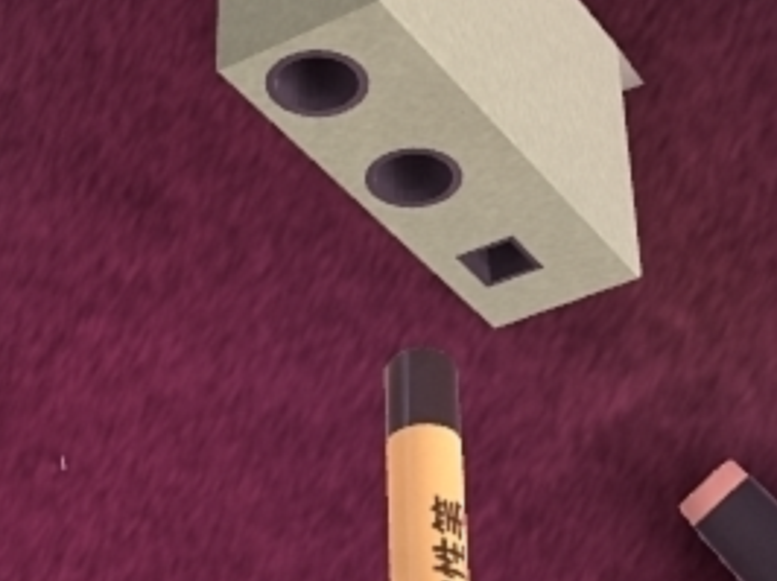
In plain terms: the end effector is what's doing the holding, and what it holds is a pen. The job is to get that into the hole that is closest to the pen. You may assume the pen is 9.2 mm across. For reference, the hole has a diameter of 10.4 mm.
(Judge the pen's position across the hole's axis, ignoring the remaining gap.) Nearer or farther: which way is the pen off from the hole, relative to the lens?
Farther

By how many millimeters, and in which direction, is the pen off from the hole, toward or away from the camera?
4.1 mm away from the camera
